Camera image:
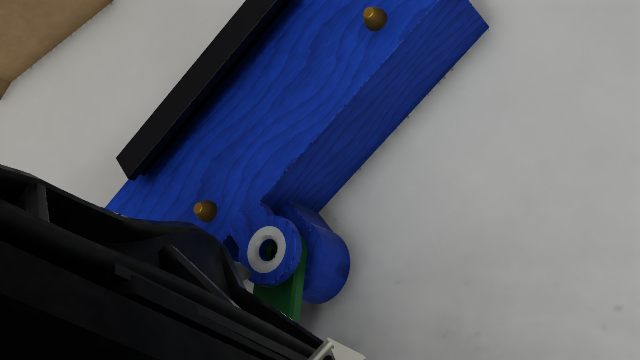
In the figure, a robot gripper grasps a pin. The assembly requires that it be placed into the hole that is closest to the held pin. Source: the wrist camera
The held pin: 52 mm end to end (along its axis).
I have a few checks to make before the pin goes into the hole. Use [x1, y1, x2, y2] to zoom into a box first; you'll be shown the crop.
[190, 220, 310, 340]
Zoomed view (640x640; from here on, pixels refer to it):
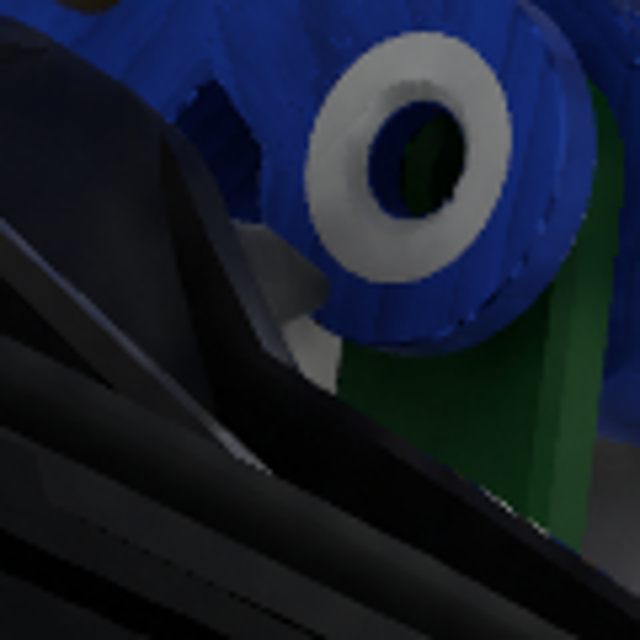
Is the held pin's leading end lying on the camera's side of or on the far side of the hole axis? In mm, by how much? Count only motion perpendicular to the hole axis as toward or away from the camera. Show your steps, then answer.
Leading end at x=315, y=290, hole at x=406, y=156
Gap along the axis ≈ 2.8 mm
Pushed straight in, it lands at x=343, y=298
Its miss has a component of 18.6 px away from the camera
Scale that way ≈ 12.34 px/mm
Offset = 18.6 / 12.34 = 1.5 mm
Answer: 1.5 mm to the far side
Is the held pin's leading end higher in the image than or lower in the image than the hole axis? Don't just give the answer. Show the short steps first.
Leading end at x=315, y=290, hole at x=406, y=156
Gap along the axis ≈ 2.8 mm
Pushed straight in, it lands at x=343, y=298
Its miss has a component of 153.4 px down in the image
Scale that way ≈ 16.1 px/mm
Offset = 153.4 / 16.1 = 9.5 mm
Answer: Lower
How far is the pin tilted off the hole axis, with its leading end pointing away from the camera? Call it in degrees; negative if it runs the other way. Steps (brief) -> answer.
If it were straight, the pin would be seen about 40° from end-on
It's seen about 37° from end-on
Its tail end leans 40 - 37 = 3° towards the camera, so its leading end points away from the camera
Answer: 3
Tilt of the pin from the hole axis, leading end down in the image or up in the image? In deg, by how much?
5° up
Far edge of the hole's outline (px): x=355, y=142
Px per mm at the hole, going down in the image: 16.0
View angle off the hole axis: 39°
